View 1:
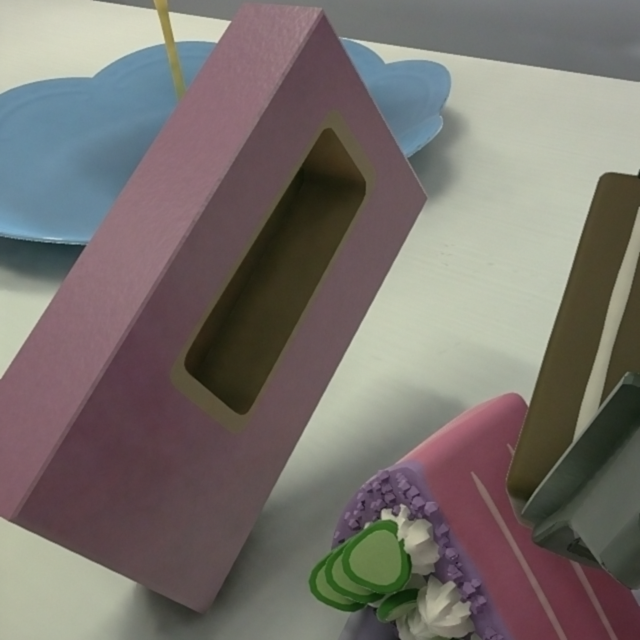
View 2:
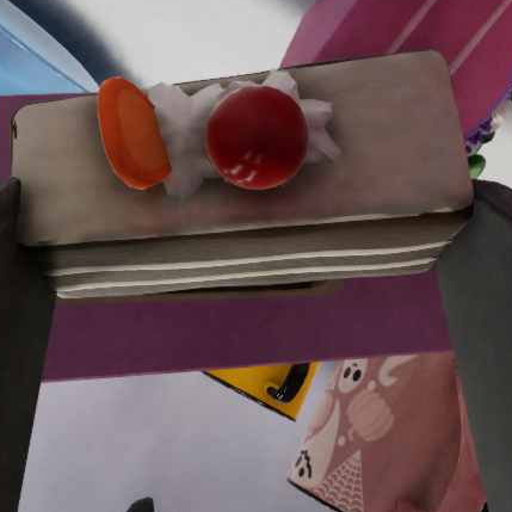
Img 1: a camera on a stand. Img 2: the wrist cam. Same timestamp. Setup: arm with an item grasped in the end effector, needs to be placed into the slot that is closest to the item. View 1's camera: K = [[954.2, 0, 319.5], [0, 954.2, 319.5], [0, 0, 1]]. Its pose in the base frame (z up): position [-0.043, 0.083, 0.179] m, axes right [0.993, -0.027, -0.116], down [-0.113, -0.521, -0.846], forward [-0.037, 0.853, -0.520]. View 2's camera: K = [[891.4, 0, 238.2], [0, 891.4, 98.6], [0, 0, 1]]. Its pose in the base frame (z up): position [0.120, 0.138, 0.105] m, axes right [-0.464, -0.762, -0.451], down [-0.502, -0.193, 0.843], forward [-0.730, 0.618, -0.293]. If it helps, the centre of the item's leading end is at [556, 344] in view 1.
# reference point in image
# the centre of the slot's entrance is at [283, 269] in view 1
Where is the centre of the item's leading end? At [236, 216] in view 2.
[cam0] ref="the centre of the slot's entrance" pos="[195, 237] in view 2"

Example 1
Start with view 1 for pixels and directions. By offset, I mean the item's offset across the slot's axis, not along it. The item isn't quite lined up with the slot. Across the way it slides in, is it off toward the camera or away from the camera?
toward
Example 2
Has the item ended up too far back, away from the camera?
No
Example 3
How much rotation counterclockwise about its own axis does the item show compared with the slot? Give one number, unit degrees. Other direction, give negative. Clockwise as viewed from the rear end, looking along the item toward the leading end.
+1
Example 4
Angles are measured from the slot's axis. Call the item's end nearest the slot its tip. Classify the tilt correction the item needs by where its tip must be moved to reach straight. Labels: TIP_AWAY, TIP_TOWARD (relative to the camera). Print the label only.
TIP_AWAY
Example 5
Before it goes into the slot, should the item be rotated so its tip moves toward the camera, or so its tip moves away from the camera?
It should be rotated so its tip moves away from the camera.
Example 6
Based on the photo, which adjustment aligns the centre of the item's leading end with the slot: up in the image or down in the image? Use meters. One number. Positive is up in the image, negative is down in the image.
-0.0003
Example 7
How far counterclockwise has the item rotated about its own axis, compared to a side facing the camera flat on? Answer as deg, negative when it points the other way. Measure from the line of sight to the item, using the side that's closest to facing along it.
-22
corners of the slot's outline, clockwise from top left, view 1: [325, 116], [371, 190], [244, 420], [179, 365]
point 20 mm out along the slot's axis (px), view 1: [352, 288]
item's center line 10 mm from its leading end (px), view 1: [610, 356]
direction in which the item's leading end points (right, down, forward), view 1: [-0.88, -0.22, 0.42]
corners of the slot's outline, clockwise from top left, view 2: [59, 187], [319, 174], [329, 286], [61, 304]
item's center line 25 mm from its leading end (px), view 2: [237, 171]
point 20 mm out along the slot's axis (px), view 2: [202, 227]
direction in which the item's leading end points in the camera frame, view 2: [-0.01, 0.40, 0.92]
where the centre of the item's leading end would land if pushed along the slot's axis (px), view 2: [202, 255]
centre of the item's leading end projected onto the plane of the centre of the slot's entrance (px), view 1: [271, 264]
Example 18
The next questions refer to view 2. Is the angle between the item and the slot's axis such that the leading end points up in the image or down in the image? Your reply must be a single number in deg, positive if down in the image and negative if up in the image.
+8
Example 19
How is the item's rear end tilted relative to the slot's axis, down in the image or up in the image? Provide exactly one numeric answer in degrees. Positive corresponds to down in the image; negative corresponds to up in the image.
-8
